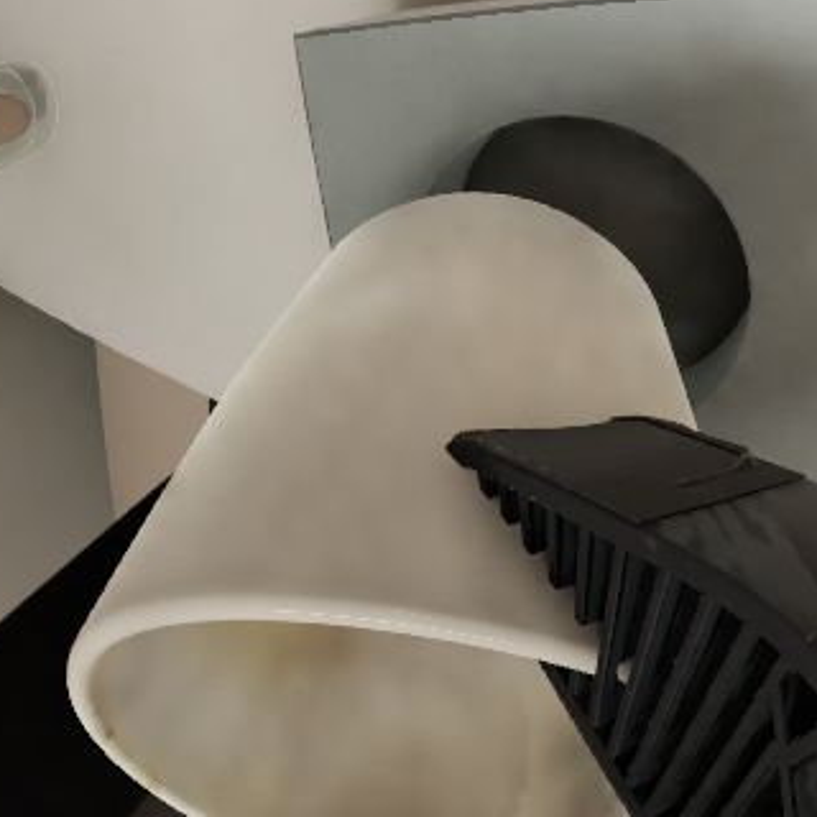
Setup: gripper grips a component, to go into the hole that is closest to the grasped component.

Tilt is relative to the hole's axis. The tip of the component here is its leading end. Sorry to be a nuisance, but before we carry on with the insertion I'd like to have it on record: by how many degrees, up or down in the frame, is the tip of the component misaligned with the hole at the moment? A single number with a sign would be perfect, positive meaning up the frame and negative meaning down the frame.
+9°
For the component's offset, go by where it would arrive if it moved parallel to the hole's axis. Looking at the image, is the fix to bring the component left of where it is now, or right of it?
The fix is to bring it right.
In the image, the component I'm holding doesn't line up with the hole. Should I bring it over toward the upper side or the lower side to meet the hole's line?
upper
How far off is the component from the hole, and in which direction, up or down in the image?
2.8 mm down
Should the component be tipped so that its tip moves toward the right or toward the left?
Its tip should move toward the right.
